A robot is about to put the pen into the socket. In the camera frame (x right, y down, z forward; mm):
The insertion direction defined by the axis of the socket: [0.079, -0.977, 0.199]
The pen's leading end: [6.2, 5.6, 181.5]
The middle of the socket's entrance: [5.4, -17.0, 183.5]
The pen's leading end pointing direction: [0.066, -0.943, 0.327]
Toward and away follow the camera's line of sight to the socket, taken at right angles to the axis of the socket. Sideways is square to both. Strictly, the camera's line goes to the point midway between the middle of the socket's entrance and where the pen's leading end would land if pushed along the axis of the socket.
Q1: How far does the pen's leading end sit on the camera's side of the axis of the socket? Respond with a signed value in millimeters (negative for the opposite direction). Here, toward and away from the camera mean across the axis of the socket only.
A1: -2.5
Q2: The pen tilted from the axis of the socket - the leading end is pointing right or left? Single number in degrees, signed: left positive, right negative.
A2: +1
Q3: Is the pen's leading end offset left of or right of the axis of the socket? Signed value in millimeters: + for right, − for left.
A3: +2.6
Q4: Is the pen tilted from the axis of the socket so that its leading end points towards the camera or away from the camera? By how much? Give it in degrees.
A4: Away, 8 degrees
